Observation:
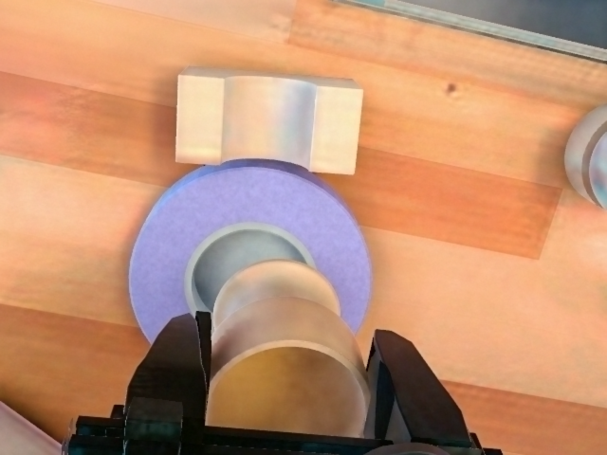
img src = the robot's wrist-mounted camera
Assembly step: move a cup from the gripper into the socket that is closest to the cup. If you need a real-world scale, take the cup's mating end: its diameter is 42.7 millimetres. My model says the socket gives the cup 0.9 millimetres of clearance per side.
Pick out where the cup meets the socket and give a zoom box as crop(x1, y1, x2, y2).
crop(140, 185, 410, 455)
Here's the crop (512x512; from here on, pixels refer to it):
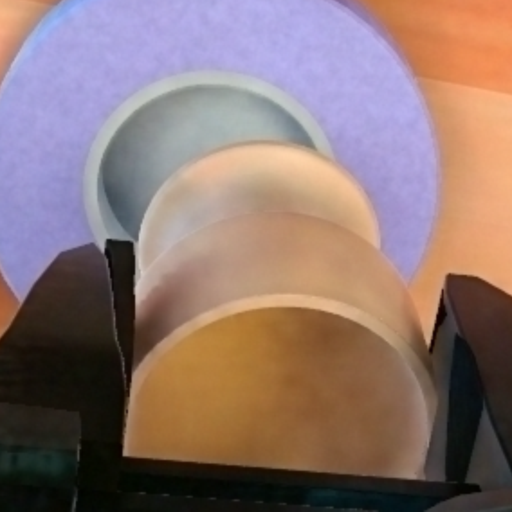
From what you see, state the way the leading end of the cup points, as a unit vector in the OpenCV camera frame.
[-0.08, -0.37, 0.93]
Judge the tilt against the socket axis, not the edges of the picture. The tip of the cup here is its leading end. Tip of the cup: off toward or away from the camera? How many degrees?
Toward, 3°
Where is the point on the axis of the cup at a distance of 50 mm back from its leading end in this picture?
(276, 414)
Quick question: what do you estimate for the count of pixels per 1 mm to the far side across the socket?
4.7
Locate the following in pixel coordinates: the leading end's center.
(259, 248)
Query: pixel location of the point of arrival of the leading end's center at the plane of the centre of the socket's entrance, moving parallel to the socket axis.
(257, 191)
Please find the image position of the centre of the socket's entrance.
(211, 191)
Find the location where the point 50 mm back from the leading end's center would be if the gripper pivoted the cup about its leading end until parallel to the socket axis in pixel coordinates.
(266, 397)
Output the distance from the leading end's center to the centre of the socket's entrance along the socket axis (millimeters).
26 mm
